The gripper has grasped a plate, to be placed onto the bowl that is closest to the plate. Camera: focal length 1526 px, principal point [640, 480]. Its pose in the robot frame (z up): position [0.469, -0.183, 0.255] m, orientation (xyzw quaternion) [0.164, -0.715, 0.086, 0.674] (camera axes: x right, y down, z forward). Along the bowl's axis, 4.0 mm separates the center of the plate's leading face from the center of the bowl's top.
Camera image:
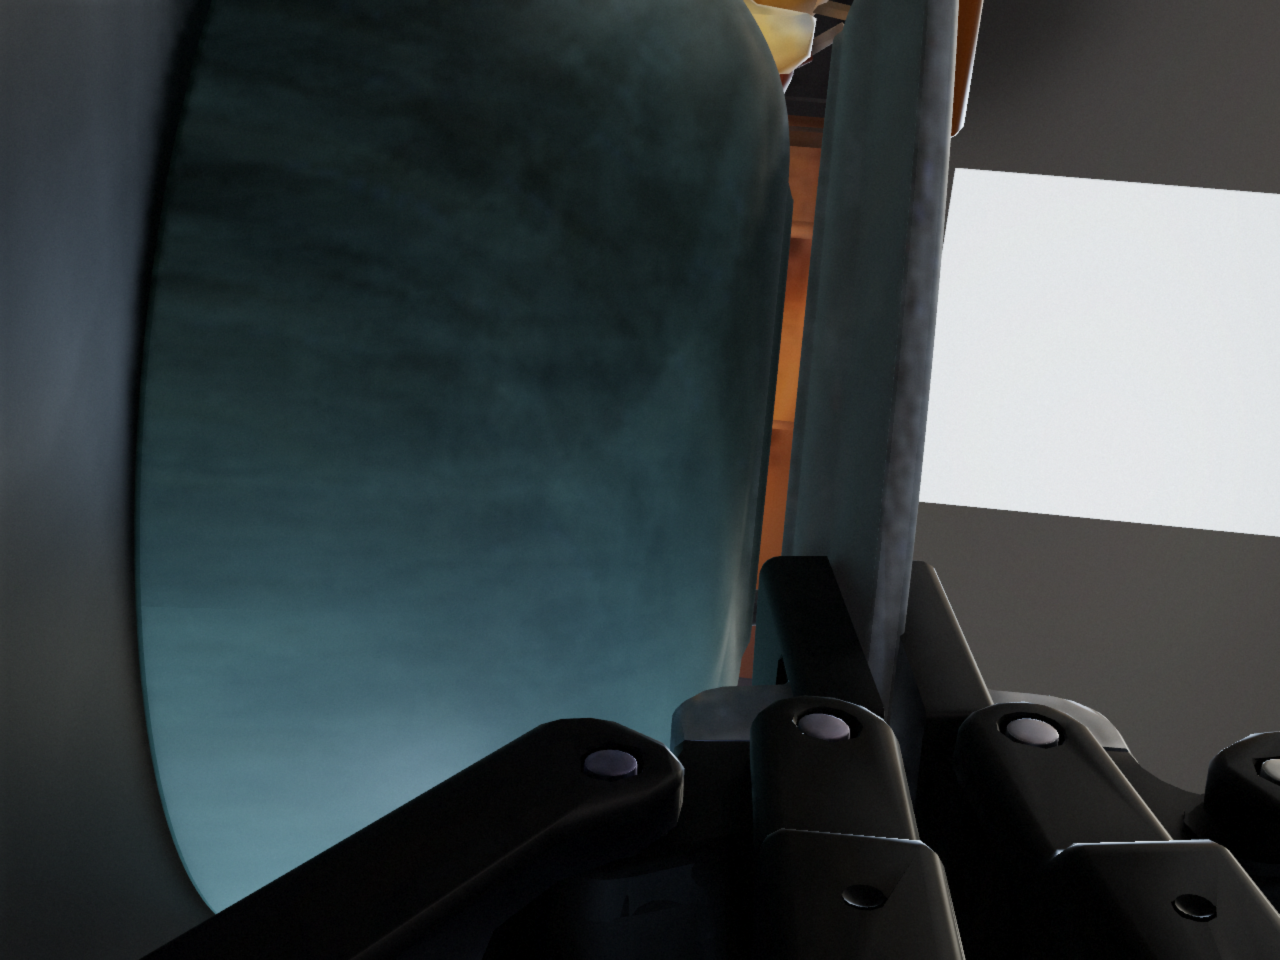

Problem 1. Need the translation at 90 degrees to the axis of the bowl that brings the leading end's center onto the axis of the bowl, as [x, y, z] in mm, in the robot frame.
[2.5, -2.9, 0.0]
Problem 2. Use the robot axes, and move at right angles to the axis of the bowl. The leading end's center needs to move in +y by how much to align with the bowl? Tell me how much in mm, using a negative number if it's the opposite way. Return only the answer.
-2.9
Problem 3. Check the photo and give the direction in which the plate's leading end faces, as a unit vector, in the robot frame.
[-0.02, -0.01, -1.00]
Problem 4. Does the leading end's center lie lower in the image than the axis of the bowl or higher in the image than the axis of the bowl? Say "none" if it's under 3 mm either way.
Lower
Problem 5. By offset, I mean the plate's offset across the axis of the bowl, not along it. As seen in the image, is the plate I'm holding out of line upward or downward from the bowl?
downward
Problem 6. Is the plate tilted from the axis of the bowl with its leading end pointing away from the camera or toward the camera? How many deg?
1 degree away
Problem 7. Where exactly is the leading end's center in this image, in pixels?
[794, 447]
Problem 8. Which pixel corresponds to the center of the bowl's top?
[771, 422]
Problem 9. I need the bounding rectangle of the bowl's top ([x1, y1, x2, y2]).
[748, 182, 795, 658]
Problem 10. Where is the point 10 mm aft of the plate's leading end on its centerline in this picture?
[856, 453]
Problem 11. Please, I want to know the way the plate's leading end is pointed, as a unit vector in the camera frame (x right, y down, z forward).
[-0.99, -0.10, 0.10]
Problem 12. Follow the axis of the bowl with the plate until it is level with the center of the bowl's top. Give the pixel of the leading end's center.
[769, 445]
